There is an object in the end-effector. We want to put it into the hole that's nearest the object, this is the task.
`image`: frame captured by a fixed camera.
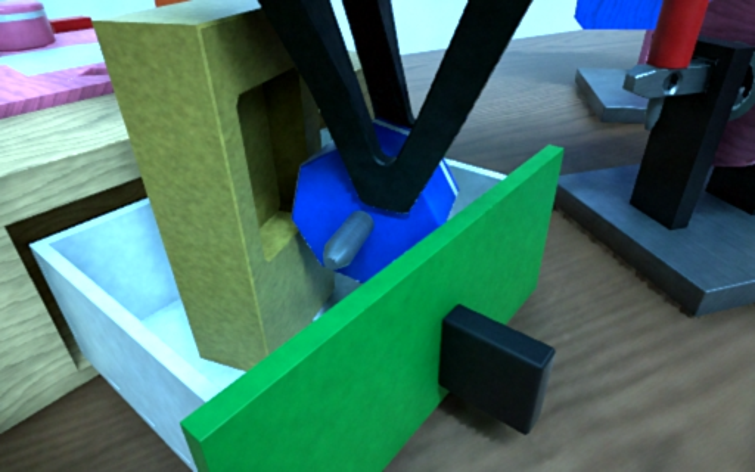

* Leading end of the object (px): (312, 177)
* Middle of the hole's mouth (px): (281, 166)
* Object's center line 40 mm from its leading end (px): (430, 225)
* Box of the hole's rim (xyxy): [234, 65, 314, 265]
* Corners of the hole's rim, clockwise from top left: (234, 96), (297, 65), (314, 214), (266, 265)
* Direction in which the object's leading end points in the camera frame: [-0.92, -0.38, 0.14]
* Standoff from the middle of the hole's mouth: 3 mm
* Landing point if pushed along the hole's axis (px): (302, 176)
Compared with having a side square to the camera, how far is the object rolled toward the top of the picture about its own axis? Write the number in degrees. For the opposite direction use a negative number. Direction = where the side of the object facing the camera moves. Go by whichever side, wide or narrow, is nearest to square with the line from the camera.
-31
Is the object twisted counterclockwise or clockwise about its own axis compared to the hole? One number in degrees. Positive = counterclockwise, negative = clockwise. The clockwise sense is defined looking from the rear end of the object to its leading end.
-3
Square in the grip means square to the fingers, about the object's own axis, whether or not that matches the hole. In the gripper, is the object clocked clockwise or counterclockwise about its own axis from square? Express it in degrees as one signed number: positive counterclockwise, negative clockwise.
-1
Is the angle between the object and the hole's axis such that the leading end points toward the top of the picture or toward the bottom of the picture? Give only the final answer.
Up
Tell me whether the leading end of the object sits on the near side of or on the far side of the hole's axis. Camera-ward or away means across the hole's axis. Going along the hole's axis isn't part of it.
Far side
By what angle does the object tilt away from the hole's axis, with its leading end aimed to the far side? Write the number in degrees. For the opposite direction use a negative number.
-8
